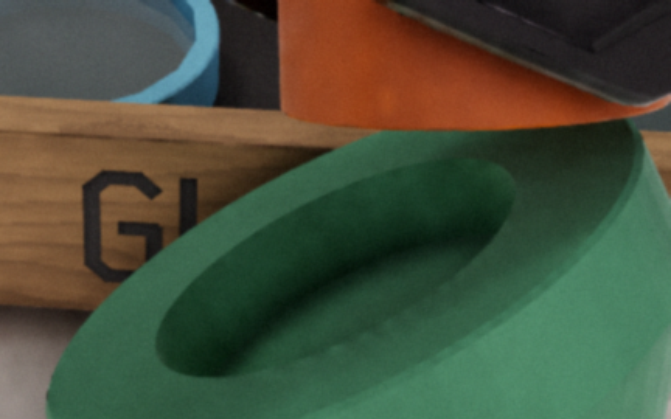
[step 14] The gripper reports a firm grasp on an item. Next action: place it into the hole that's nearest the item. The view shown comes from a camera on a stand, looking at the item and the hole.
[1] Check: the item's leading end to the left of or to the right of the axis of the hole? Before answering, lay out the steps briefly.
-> Leading end at (474, 104), hole at (331, 263)
Gap along the axis ≈ 8.6 mm
Pushed straight in, it lands at (511, 181)
Its miss has a component of 197.2 px right
Scale that way ≈ 10.62 px/mm
Offset = 197.2 / 10.62 = 18.6 mm
Answer: right
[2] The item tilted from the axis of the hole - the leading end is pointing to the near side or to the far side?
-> near side
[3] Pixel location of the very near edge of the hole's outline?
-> (358, 335)
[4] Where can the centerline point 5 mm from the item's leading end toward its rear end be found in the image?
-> (473, 50)
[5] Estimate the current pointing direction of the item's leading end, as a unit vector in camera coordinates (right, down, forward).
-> [0.05, 0.97, 0.23]
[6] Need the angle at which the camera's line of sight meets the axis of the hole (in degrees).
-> 69 degrees
